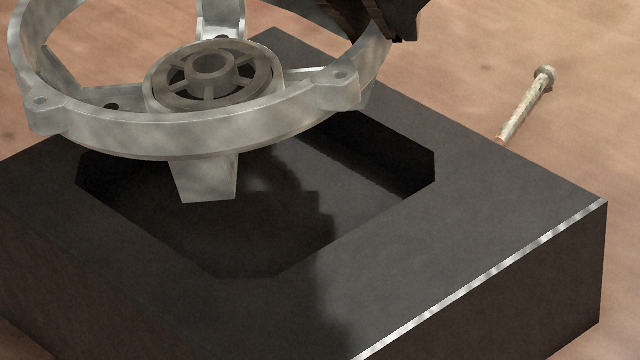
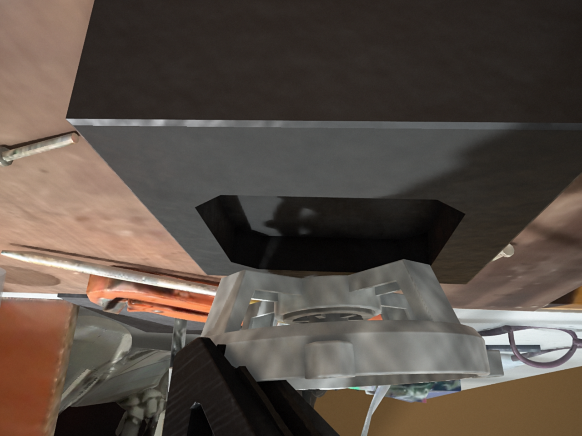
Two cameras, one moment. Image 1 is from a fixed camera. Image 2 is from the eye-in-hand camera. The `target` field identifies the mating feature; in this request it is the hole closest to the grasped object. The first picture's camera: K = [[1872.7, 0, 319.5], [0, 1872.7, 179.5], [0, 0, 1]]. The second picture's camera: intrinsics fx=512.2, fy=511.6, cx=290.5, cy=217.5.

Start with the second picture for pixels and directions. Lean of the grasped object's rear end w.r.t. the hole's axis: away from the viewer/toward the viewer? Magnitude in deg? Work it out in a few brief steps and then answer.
If it were straight, the grasped object would be seen about 77° from end-on
It's seen about 78° from end-on
Its rear end leans 78 - 77 = 1° away from the viewer, so its leading end points toward the viewer
So: 1° away
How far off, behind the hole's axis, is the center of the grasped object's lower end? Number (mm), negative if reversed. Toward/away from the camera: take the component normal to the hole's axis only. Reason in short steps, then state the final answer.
The second picture: leading end at (325, 287), hole at (327, 242)
The first picture: leading end at (217, 107), hole at (255, 167)
Let g be the gap along the axis, d the offset away from the second picture's camera, and s the offset to the right in the second picture
s ≈ -0.1 mm
In the second picture it looks 14.3 mm out along the axis: 0.95 g + 0.31 d = 14.3
In the first picture it looks -8.2 mm across the axis (right is positive): -0.63 d - 0.78 s = -8.2
Solving: g = 10.8 mm, d = 13.1 mm
So: 13.1
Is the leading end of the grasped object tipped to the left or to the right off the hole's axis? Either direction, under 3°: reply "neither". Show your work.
Leading end at (325, 287)
20 mm back along its center line: (330, 352)
If it were straight, that would be at (323, 352)
The difference has a component of 6.6 px to the right
At about 3.33 px/mm, that's 6.6 / 3.33 = 2.0 mm
Its rear end leans asin(2.0 / 20) = 6° that way, so its leading end points to the left
So: Left
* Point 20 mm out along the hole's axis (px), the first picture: (251, 96)
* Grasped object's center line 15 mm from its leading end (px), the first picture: (207, 55)
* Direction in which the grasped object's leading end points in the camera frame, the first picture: [0.11, 0.78, 0.62]
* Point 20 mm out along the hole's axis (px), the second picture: (325, 308)
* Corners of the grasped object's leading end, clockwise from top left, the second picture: (212, 271), (436, 256), (408, 299), (249, 309)
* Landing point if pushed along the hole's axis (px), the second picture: (327, 254)
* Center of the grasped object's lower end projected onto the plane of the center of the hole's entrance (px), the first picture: (219, 145)
